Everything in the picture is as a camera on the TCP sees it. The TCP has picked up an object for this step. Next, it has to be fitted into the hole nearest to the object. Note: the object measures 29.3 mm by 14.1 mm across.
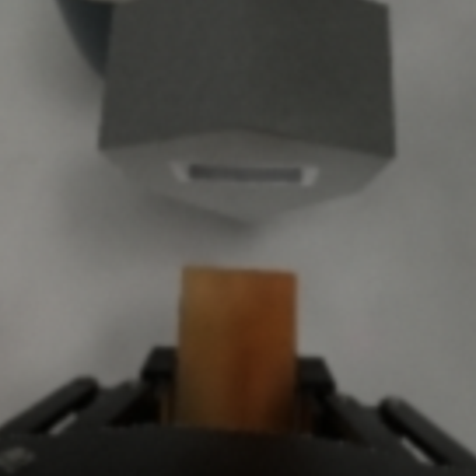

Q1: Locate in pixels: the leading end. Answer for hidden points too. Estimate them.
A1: [239, 270]
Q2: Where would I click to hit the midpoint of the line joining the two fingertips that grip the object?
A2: [235, 388]
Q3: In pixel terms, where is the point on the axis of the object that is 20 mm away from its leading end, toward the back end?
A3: [236, 350]
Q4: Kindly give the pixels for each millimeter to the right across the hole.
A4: 3.4
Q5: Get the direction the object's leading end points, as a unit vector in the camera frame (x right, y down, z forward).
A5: [0.05, -0.96, 0.27]
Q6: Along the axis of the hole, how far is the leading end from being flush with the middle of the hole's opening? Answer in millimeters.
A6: 28 mm
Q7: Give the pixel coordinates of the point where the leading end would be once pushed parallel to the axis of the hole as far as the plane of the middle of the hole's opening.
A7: [243, 169]
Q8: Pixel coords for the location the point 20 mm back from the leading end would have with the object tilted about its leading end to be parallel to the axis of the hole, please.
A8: [236, 350]
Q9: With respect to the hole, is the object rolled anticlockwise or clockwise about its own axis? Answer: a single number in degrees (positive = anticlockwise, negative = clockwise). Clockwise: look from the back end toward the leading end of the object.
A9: 0
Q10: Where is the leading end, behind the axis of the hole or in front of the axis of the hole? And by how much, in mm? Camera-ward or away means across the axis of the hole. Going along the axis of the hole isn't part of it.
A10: Can't tell exactly from this view: somewhere between 19 mm in front and 0 mm. A closer look or another angle would help.
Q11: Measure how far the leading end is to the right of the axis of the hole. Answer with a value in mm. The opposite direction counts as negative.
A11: 0
